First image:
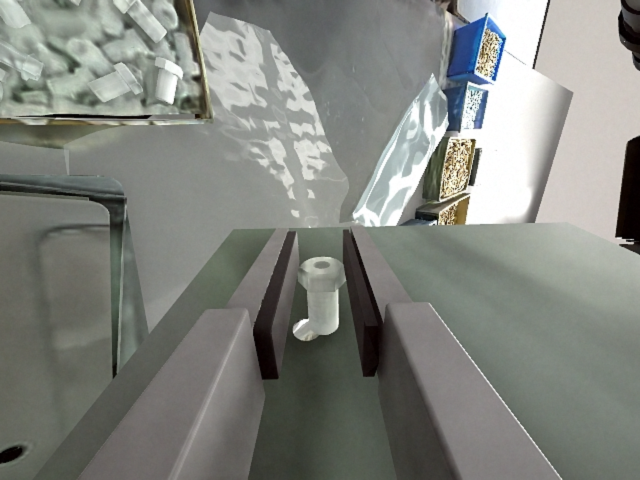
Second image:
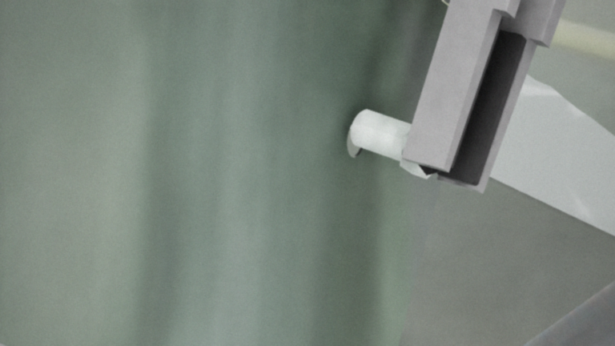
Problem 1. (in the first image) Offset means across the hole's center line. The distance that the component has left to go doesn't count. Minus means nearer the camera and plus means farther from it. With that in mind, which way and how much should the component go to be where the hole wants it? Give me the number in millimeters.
+3 mm
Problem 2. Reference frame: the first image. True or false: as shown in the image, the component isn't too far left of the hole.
True
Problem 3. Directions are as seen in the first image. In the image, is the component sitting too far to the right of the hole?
Yes
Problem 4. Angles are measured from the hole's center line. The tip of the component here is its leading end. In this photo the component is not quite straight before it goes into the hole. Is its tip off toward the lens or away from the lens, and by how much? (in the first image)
Toward the lens, 9°
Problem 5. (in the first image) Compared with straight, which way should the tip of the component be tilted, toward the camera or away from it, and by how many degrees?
Away from the camera, 9°
